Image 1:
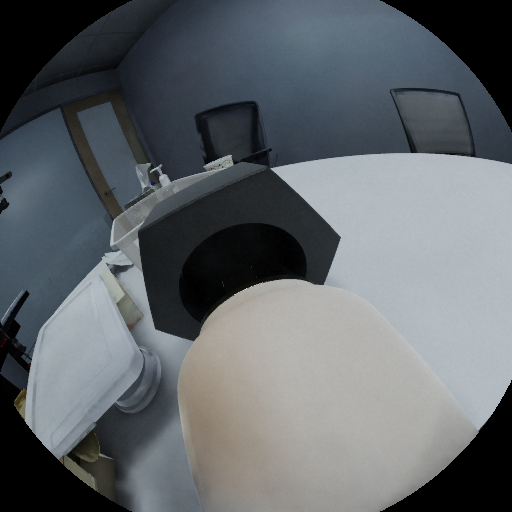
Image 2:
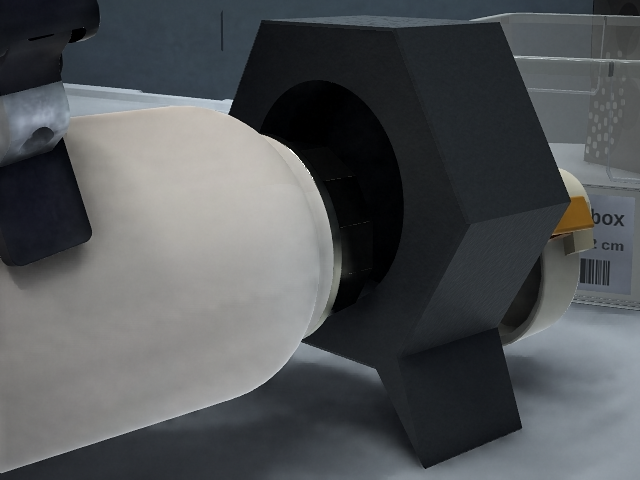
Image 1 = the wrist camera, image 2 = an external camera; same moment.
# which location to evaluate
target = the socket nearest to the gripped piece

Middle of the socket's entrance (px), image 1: [247, 287]
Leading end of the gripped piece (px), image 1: [255, 305]
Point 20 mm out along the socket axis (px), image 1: [258, 312]
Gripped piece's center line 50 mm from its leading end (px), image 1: [291, 382]
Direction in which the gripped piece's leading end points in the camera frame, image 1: [-0.30, -0.48, 0.82]
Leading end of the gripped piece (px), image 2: [312, 229]
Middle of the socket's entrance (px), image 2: [323, 192]
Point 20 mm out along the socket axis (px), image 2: [276, 201]
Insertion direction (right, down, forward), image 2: [0.74, -0.16, 0.65]
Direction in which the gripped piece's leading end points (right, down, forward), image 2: [0.74, -0.17, 0.65]
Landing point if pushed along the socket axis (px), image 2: [321, 227]
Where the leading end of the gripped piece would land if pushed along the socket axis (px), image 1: [253, 301]
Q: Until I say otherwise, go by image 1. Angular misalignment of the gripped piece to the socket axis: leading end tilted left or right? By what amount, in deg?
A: 0°
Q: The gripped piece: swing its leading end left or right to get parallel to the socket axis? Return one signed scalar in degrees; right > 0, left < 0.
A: 0
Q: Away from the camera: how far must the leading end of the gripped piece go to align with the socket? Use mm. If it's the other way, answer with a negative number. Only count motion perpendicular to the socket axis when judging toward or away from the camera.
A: -11.8
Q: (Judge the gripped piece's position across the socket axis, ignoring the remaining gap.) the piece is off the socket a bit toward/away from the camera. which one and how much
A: away, 11.8 mm
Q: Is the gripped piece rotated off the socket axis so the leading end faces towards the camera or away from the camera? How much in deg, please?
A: 0°
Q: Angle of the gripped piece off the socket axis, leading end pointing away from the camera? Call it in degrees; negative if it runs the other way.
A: 0
